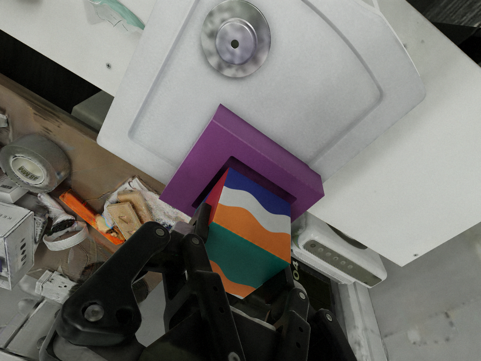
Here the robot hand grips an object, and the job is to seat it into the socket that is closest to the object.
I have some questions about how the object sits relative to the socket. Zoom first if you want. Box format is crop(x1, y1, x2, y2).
crop(150, 110, 350, 310)
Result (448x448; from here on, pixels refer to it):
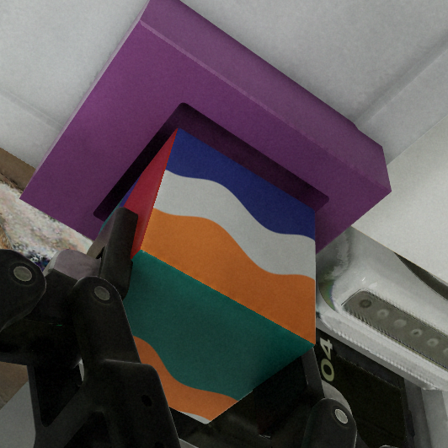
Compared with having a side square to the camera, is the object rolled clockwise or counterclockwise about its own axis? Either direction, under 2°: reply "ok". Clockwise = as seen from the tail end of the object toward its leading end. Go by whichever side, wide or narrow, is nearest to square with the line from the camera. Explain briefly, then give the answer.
Across its leading end, its midline runs from (137, 178) to (268, 253)
Square to the camera, that would run from (127, 201) to (281, 233)
So it's rolled about 24° clockwise
So: clockwise
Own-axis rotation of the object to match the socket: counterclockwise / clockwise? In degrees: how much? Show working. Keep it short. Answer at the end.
Across its leading end, its midline runs from (137, 178) to (268, 253)
Matched to the socket, that would run from (138, 176) to (266, 255)
So it's rolled about 2° counterclockwise
So: clockwise, 2°
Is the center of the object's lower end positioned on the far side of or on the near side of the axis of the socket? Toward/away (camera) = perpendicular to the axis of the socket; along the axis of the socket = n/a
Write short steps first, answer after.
Leading end at (204, 217), socket at (206, 206)
Gap along the axis ≈ 1.8 mm
Pushed straight in, it lands at (205, 213)
Its miss has a component of 7.1 px to the far side
Scale that way ≈ 2.11 px/mm
Offset = 7.1 / 2.11 = 3.4 mm
So: far side
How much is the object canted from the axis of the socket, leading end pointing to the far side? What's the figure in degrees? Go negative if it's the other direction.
-1
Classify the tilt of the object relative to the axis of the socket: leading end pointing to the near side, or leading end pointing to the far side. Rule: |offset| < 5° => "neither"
neither
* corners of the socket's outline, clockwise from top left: (182, 100), (331, 198), (226, 292), (91, 214)
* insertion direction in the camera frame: [0.12, -0.57, 0.81]
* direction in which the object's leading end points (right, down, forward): [0.14, -0.59, 0.79]
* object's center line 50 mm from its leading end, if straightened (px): (184, 327)
